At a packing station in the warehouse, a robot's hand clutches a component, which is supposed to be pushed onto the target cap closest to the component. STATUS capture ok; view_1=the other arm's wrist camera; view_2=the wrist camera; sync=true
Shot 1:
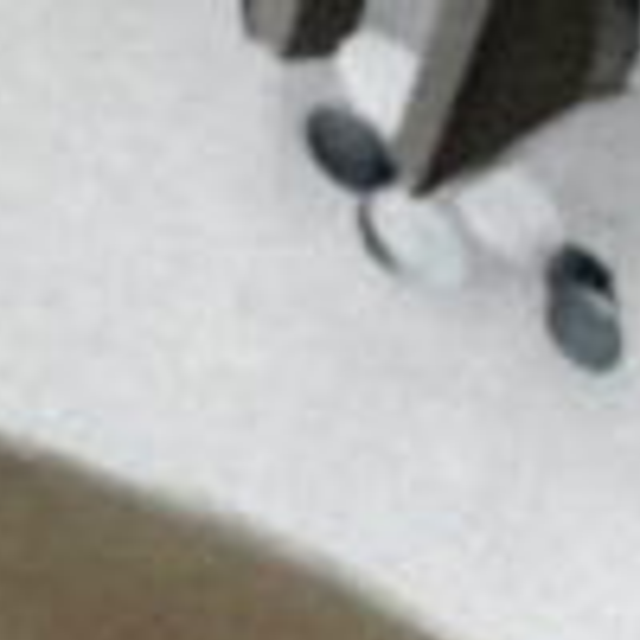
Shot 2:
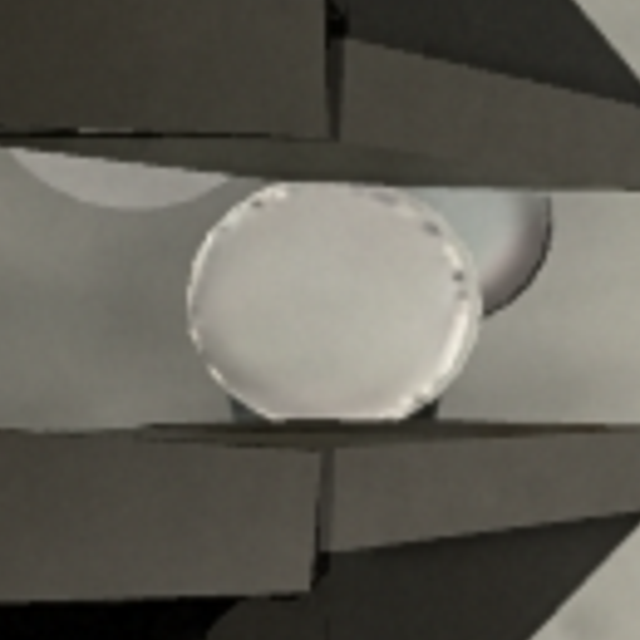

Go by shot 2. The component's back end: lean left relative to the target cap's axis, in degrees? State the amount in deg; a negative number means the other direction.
5

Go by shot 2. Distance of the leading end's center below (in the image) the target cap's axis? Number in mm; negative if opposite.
6

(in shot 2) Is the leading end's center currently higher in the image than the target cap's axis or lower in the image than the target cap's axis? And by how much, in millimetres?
lower, 6 mm

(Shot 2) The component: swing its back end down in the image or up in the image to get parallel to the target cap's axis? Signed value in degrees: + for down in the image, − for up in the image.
1

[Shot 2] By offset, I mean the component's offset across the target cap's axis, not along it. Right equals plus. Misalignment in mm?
-4 mm

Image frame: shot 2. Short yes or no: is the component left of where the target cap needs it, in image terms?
Yes
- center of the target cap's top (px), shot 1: [412, 234]
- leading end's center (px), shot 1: [395, 95]
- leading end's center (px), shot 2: [341, 303]
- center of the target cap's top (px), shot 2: [429, 218]
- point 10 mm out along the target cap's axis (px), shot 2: [415, 219]
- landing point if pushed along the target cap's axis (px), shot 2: [381, 290]
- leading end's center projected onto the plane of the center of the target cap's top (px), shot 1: [390, 196]
